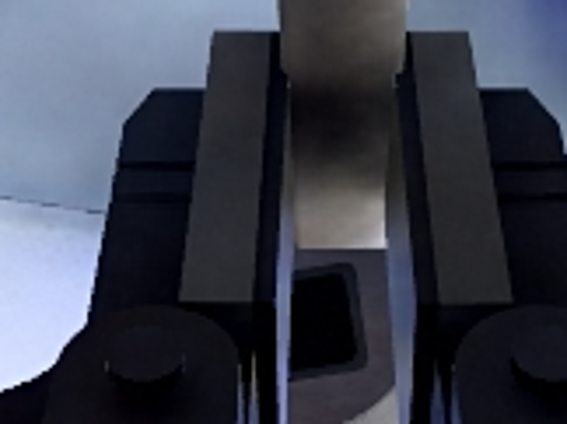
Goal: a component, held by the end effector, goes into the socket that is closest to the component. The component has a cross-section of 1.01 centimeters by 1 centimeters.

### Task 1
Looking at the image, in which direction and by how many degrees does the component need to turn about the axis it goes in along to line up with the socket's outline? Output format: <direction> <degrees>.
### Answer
counterclockwise 6

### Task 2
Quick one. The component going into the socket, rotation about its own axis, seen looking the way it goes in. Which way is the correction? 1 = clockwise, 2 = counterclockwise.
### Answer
2

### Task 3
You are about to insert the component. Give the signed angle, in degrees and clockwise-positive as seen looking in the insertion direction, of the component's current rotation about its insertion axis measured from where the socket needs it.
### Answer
+6°

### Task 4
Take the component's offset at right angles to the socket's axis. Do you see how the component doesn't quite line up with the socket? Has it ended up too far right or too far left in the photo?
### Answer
It's ended up too far right.

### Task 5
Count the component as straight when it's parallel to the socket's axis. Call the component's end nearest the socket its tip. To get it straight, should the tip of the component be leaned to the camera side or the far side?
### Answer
Lean it 3° to the camera side.

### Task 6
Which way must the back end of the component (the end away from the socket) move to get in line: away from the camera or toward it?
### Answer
Away from the camera

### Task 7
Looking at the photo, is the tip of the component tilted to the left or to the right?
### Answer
To the left.

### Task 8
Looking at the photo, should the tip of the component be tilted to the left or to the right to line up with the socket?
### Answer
To the right.
